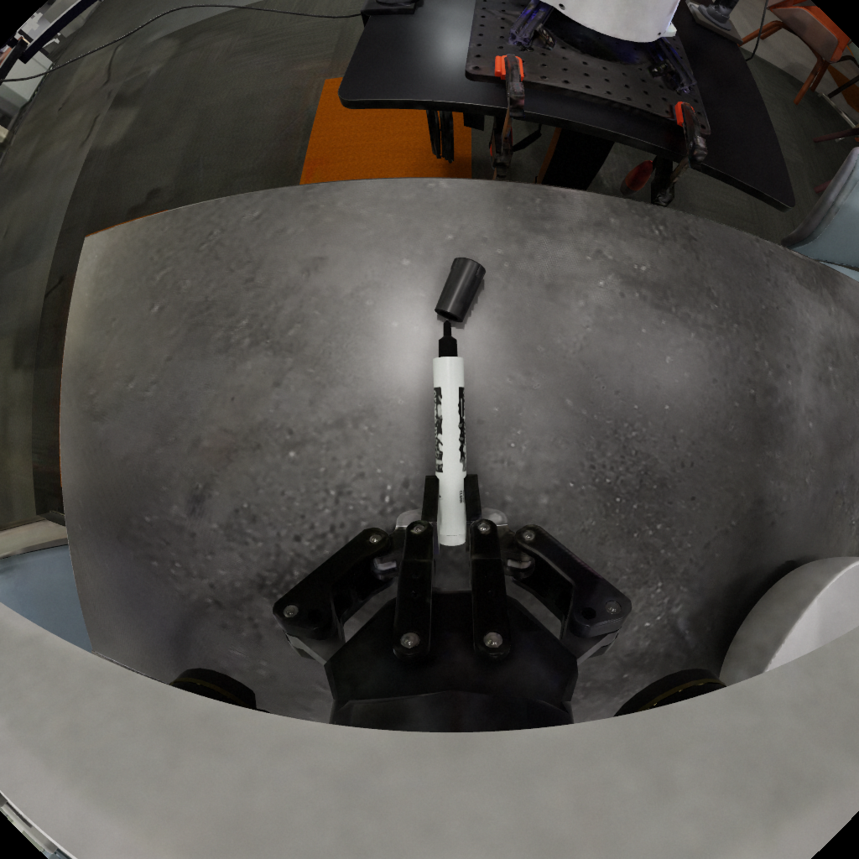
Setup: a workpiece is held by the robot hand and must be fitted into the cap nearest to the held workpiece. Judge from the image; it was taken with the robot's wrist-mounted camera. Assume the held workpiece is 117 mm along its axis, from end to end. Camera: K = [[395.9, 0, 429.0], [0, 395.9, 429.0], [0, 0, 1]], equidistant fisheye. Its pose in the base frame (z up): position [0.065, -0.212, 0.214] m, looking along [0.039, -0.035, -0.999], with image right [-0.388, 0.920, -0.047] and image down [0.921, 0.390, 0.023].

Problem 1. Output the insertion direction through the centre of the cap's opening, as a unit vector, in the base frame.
[-1.00, 0.00, 0.01]

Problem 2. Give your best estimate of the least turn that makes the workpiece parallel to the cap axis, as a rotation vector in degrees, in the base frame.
[0, 0, -24]

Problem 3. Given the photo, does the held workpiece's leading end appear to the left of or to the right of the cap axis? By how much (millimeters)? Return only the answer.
0.0 mm

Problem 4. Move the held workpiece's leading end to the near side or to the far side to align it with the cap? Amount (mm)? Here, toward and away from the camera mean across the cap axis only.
Unclear from this view: probably between 5.0 mm to the near side and 6.0 mm to the far side. A closer look or another angle would help.

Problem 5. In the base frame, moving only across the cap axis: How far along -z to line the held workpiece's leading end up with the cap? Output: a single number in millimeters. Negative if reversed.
+2.0

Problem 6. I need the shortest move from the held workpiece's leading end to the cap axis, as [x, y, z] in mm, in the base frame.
[0.0, -0.2, -2.0]

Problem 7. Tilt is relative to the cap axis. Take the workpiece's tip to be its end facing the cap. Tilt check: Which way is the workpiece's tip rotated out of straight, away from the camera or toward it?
The tip is rotated 3° away from the camera.

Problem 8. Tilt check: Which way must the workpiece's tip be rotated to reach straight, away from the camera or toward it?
The tip must be rotated 3° toward the camera.

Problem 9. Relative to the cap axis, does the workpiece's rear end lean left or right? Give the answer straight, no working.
Right

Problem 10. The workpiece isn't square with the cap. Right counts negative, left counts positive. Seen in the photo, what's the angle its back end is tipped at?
-24°

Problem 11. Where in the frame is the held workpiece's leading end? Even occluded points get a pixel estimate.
[446, 319]

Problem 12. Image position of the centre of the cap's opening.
[448, 315]

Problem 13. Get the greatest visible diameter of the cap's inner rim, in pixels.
20 px

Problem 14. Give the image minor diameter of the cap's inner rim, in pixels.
5 px

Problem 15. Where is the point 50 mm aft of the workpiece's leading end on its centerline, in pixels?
[449, 415]

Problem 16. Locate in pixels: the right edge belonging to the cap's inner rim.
[457, 319]

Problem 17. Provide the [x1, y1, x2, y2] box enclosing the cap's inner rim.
[439, 311, 457, 320]

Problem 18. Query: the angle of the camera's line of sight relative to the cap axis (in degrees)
77°

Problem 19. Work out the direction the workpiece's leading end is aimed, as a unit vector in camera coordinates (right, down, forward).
[-0.02, -1.00, -0.03]

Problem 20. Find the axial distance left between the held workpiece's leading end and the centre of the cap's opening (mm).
2.8 mm

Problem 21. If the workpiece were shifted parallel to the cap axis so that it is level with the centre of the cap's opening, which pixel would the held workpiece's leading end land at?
[449, 314]

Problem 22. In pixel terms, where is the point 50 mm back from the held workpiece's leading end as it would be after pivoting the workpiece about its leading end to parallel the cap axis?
[409, 407]

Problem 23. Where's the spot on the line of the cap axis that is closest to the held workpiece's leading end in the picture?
[446, 320]
